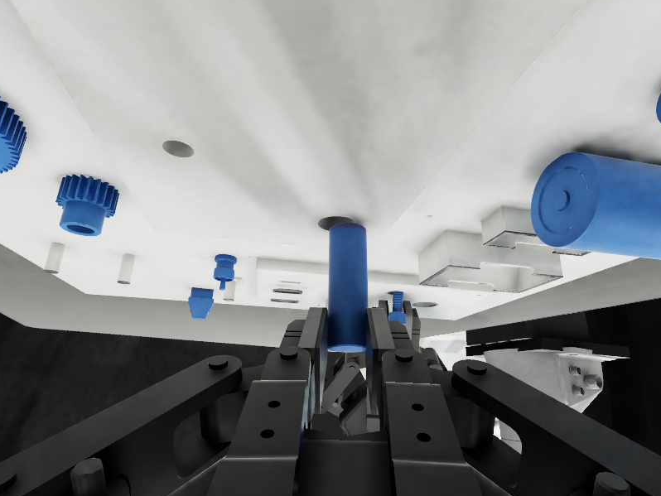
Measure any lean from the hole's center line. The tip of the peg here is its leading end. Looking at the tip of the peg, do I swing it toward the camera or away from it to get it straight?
Toward
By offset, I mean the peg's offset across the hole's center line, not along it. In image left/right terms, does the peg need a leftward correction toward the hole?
Yes
